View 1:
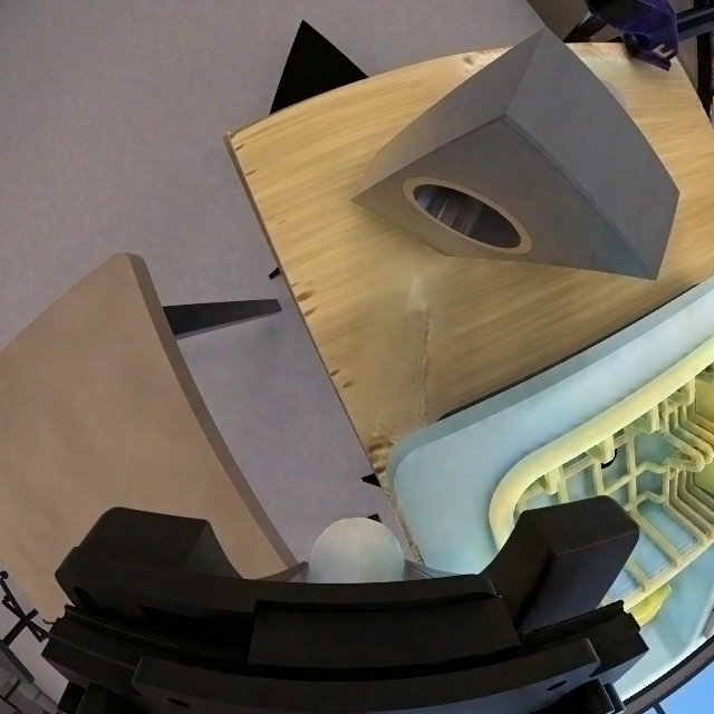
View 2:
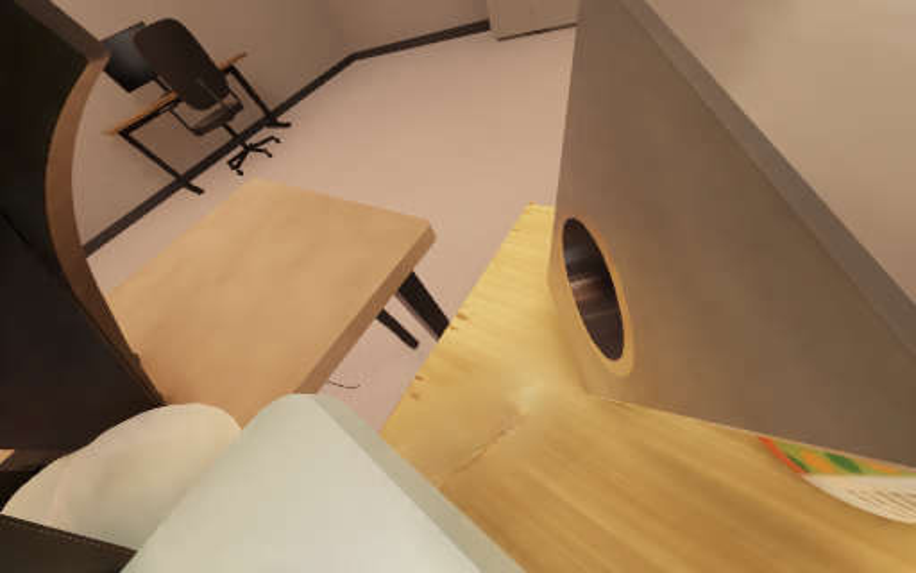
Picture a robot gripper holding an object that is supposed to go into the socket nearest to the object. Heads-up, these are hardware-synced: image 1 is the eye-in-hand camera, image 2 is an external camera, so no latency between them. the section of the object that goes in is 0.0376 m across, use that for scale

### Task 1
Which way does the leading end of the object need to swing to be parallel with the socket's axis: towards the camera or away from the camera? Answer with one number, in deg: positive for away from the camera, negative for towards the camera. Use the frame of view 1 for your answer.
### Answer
13
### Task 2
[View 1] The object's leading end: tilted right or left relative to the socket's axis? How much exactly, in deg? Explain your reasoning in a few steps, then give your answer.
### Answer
Leading end at [360, 530]
30 mm back along its center line: [356, 579]
If it were straight, that would be at [327, 579]
The difference has a component of 25.3 px right
At about 2.36 px/mm, that's 25.3 / 2.36 = 10.7 mm
Its tail end leans asin(10.7 / 30) = 21° that way, so its leading end points left
Answer: left, 21°
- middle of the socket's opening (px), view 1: [466, 217]
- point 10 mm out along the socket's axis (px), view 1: [453, 243]
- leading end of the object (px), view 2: [210, 435]
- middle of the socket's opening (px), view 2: [586, 288]
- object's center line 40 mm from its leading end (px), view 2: [105, 518]
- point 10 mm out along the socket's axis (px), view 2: [549, 297]
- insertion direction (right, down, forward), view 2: [0.95, -0.26, -0.18]
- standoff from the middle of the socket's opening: 115.3 mm
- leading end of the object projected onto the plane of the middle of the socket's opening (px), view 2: [623, 348]
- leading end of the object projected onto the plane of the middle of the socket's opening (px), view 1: [518, 245]
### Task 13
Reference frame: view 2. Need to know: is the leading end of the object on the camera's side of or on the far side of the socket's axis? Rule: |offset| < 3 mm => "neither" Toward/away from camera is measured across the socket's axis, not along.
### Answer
camera's side
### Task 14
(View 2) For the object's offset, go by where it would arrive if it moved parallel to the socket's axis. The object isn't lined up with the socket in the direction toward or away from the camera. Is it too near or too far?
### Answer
Too near
